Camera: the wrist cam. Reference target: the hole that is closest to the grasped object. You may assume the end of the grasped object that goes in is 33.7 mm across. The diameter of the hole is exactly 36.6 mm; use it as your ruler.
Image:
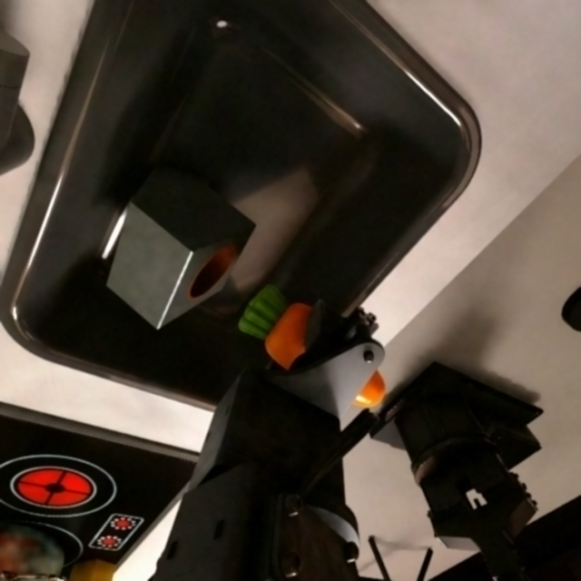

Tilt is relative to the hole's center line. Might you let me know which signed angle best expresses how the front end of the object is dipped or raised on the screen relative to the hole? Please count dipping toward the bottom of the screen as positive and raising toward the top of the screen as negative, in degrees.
+3°
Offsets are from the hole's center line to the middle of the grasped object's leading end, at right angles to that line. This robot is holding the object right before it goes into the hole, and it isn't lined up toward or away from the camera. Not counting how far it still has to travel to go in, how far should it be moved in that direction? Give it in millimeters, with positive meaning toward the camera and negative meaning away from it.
+5 mm
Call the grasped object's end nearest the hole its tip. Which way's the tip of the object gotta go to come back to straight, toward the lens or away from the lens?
Away
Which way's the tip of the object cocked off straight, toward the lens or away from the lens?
Toward
